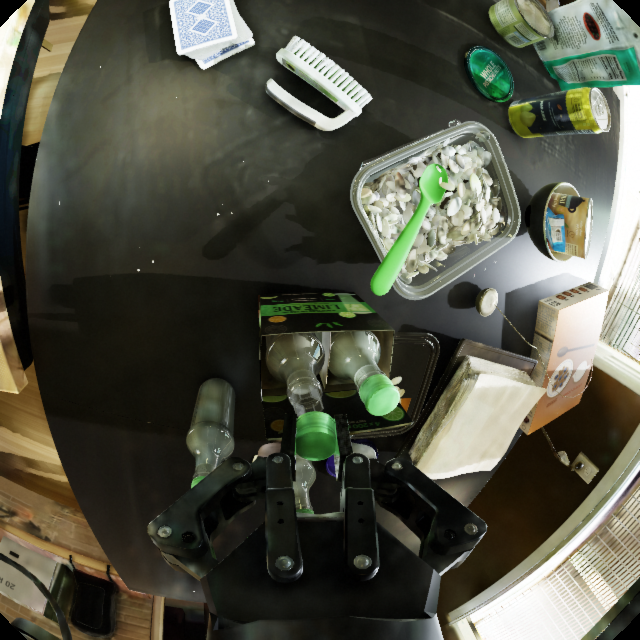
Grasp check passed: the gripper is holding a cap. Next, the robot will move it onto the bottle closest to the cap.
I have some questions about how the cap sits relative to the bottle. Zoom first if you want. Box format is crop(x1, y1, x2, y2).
crop(250, 370, 350, 470)
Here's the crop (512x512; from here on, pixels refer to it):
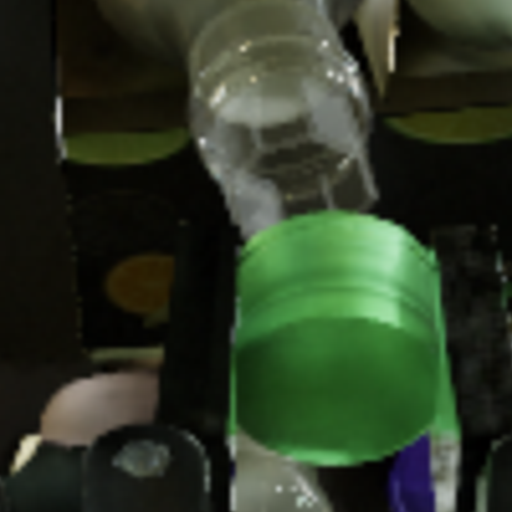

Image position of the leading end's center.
(331, 289)

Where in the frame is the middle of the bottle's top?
(301, 194)

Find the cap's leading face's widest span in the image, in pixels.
212

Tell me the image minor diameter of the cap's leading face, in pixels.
151

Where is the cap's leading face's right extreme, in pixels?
(436, 272)

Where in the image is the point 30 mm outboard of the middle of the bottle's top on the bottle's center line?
(347, 355)

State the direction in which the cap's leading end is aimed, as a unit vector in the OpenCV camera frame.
[-0.04, -0.39, 0.92]

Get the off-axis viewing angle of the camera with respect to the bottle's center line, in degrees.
40

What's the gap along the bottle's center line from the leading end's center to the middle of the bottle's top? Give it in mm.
18.8 mm

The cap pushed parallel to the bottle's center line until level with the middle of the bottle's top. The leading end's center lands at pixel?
(304, 193)

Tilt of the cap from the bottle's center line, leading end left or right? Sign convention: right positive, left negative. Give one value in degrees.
9

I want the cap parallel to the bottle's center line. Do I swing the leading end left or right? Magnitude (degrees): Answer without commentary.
9 degrees left
